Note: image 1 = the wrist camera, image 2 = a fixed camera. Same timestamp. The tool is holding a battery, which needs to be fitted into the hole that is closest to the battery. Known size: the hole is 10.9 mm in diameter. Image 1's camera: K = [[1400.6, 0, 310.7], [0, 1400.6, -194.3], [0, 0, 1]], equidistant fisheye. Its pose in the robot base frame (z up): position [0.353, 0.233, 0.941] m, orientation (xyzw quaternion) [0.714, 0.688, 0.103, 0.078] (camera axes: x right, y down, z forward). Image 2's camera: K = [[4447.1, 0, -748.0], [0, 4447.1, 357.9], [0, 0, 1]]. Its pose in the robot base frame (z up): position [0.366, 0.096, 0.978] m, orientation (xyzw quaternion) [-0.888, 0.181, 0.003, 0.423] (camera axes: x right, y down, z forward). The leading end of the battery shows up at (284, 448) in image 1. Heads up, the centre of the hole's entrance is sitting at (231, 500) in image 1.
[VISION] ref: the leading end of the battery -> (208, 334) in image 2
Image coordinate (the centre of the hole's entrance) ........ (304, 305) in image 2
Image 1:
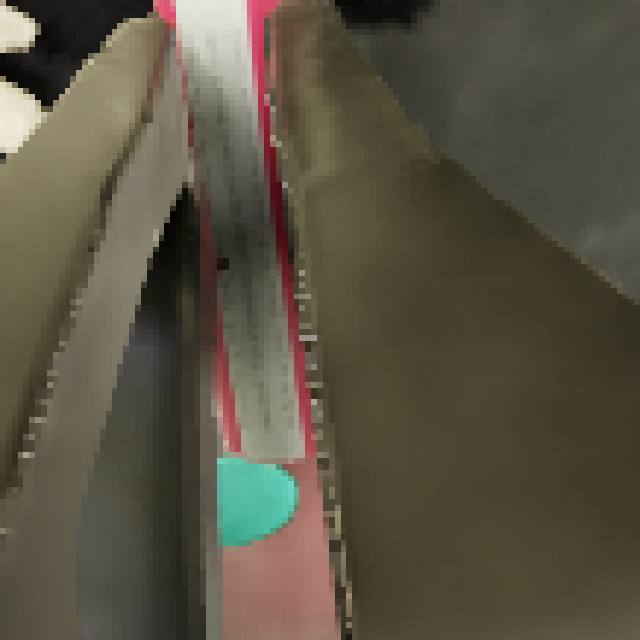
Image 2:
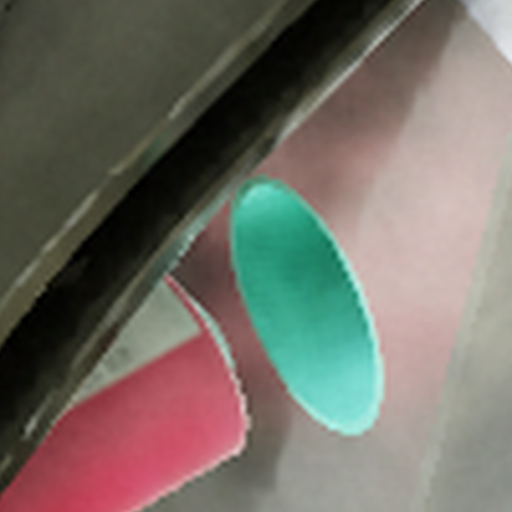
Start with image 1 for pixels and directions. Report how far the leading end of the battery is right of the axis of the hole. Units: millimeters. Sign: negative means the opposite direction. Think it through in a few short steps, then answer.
Leading end at (284, 448), hole at (231, 500)
Gap along the axis ≈ 1.8 mm
Pushed straight in, it lands at (286, 463)
Its miss has a component of 60.6 px right
Scale that way ≈ 11.6 px/mm
Offset = 60.6 / 11.6 = 5.2 mm
Answer: +5.2
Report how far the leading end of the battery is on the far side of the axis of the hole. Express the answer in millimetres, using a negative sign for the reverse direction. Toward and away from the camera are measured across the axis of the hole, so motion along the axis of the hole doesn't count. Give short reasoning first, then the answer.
Image 1: leading end at (284, 448), hole at (231, 500)
Image 2: leading end at (208, 334), hole at (304, 305)
Let g be the gap along the axis, d the offset away from image 1's camera, and s the offset to the right in image 1
s ≈ 5.2 mm
In image 1 it looks 3.8 mm out along the axis: 0.74 g + 0.68 d - 0.02 s = 3.8
In image 2 it looks -0.4 mm across the axis (down is positive): 0.77 d - 0.64 s = -0.4
Solving: g = 1.8 mm, d = 3.8 mm
Answer: +3.8
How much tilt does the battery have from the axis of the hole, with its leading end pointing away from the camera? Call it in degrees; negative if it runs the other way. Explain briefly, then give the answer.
If it were straight, the battery would be seen about 49° from end-on
It's seen about 59° from end-on
Its rear end leans 59 - 49 = 10° away from the camera, so its leading end points towards the camera
Answer: -10
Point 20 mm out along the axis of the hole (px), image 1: (198, 316)
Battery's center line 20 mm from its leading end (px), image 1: (254, 242)
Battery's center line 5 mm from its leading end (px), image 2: (112, 389)
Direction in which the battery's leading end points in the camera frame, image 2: [0.87, -0.49, 0.09]
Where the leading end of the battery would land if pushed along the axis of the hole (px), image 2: (244, 319)
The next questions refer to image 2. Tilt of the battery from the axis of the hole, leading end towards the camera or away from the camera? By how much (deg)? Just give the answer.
7° towards
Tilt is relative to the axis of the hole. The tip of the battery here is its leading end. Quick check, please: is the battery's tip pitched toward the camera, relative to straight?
Yes
